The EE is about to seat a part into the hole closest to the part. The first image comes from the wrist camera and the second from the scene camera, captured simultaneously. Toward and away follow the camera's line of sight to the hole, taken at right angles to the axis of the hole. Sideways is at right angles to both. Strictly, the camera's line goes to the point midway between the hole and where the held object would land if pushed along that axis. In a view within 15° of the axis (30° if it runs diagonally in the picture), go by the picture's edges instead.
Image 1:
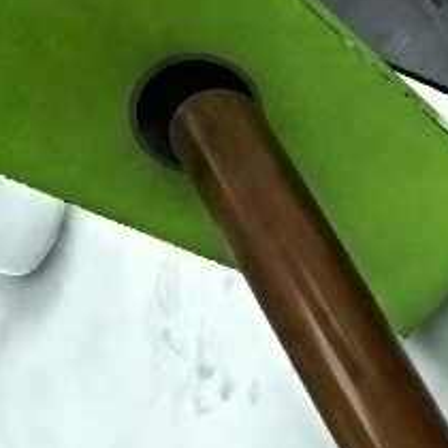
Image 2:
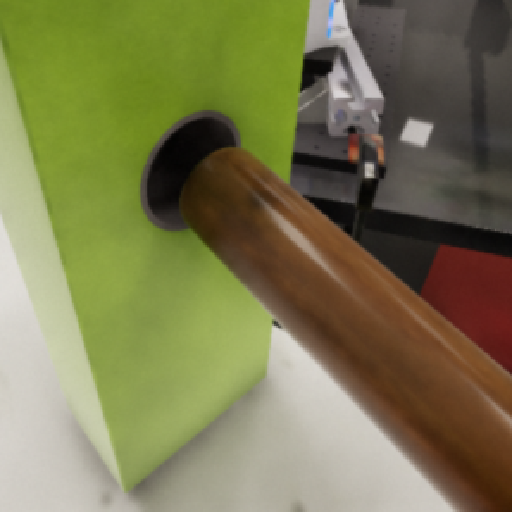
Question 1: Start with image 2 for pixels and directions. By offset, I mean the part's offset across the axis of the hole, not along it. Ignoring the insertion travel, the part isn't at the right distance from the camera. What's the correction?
Bring it closer to the camera.
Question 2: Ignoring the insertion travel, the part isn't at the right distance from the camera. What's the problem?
It's too far from the camera.
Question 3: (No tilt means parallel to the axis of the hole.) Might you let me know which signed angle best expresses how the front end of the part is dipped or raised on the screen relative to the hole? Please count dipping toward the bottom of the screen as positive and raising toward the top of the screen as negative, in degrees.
-8°
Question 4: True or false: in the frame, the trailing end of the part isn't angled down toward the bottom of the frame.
False
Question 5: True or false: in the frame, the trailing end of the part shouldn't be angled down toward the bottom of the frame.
True
